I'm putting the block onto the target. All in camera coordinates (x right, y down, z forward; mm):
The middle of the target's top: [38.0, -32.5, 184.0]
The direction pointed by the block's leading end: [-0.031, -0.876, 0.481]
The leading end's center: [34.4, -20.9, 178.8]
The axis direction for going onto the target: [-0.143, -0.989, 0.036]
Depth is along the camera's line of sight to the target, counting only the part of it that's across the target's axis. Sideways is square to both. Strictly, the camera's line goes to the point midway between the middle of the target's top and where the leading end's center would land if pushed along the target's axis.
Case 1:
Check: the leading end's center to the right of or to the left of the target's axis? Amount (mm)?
4.1 mm left
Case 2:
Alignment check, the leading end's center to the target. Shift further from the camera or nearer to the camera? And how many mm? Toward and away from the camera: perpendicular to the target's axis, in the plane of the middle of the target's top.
5.8 mm further
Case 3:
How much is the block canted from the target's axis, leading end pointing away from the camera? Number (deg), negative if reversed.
+27
